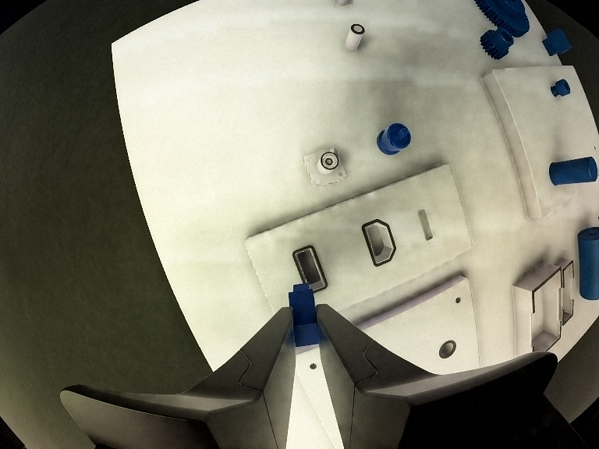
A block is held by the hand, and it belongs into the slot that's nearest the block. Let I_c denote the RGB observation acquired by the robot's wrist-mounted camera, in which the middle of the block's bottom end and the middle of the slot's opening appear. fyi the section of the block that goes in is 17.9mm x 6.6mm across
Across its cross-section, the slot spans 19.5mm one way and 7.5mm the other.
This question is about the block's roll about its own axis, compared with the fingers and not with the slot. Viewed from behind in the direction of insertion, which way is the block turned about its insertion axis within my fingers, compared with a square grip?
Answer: Anticlockwise
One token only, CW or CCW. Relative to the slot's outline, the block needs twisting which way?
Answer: CCW
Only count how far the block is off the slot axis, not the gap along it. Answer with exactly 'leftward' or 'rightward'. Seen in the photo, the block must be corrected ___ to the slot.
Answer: rightward
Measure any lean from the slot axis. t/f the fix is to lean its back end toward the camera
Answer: true
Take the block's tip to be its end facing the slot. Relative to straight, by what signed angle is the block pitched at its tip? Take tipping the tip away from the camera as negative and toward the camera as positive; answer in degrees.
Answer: +9°
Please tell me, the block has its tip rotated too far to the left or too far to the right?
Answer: Too far to the right.
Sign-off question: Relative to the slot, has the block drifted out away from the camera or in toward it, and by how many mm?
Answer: Out away from the camera, 9.9 mm
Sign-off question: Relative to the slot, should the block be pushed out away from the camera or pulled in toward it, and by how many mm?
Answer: In toward the camera, 9.9 mm
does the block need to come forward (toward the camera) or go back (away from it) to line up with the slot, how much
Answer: forward, 9.9 mm
